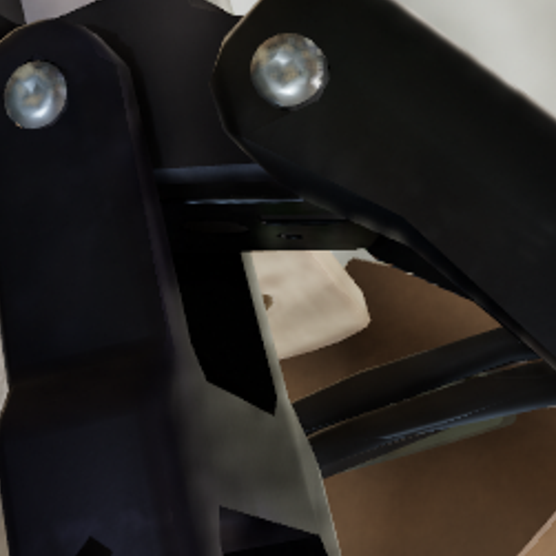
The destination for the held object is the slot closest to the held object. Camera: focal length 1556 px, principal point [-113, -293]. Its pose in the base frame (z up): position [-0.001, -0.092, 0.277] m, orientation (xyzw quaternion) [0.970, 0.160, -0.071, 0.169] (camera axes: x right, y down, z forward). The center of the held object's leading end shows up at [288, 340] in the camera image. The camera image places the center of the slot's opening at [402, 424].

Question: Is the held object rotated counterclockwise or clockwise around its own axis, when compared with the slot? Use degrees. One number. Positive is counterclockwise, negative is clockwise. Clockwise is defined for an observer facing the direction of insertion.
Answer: -1
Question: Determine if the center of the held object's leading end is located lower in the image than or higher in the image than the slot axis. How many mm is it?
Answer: 14.3 mm higher
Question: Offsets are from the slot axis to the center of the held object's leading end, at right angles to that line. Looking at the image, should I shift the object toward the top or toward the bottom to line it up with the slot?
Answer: Shift it toward the bottom of the image.
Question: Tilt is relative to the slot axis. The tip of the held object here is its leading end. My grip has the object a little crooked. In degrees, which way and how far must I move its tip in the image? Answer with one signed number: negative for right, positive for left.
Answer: -3°
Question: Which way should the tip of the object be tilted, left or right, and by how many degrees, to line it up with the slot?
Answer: Right, 3 degrees
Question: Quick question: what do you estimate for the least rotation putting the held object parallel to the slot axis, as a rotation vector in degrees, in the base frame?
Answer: [2, 0, 3]
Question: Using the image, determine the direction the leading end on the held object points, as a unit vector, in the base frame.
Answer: [0.61, -0.63, -0.48]
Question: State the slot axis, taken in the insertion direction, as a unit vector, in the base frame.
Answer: [0.65, -0.58, -0.50]
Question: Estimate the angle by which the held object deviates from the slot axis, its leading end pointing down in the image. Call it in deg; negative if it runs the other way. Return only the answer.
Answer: +2
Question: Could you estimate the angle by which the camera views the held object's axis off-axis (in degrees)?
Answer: 27
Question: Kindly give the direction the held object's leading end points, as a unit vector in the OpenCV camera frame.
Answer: [0.49, 0.62, 0.61]
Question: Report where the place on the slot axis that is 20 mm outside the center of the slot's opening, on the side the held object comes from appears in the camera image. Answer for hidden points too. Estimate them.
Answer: [353, 380]
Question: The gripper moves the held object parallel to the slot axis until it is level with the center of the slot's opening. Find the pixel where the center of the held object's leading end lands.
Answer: [293, 344]
